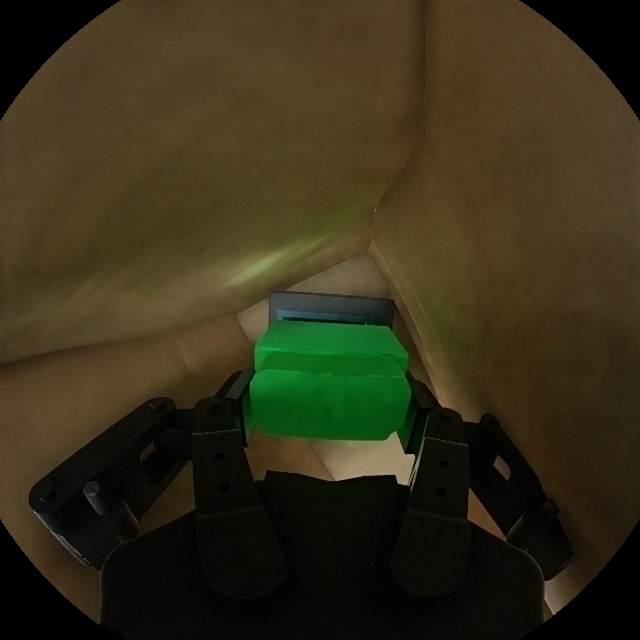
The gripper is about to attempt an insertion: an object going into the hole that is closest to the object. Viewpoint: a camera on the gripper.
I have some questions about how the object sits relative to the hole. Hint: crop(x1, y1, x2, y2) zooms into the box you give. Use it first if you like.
crop(190, 220, 450, 480)
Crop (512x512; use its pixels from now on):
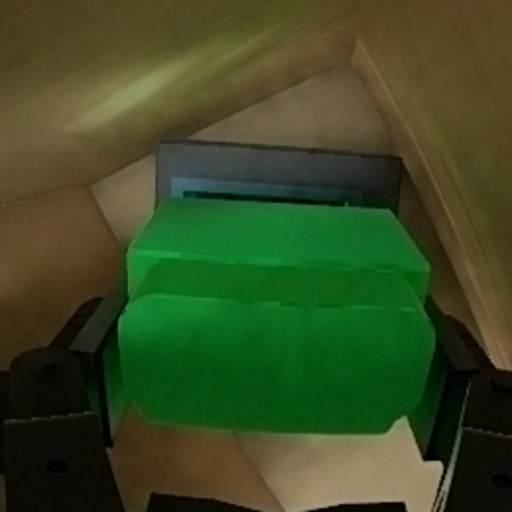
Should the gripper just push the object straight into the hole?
No. Swing the object's tail end 7 degrees left and 7 degrees closer to the camera, pivoting on its leading end. Move the object 6 mm left and 8 mm farther from the camera. Then push it straight in.
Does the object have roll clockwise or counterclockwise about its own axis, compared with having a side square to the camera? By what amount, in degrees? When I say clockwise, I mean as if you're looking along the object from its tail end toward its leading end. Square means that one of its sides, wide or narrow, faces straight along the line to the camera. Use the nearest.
clockwise, 3 degrees
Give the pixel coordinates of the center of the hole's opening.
(259, 273)
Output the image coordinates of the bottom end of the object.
(271, 301)
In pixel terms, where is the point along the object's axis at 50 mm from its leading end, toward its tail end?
(270, 416)
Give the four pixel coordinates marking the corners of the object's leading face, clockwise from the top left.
(164, 196), (390, 209), (362, 386), (168, 375)
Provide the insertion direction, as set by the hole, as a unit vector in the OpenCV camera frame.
[0.11, -0.12, 0.99]
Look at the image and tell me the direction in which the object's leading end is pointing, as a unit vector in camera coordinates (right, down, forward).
[0.03, -0.28, 0.96]
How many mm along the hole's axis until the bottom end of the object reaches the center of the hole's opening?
Can't tell exactly from this far: probably 31 to 52 mm. A closer look would settle it.
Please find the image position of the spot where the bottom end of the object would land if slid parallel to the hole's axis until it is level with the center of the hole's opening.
(282, 260)
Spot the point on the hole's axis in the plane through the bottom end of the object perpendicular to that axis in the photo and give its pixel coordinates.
(242, 317)
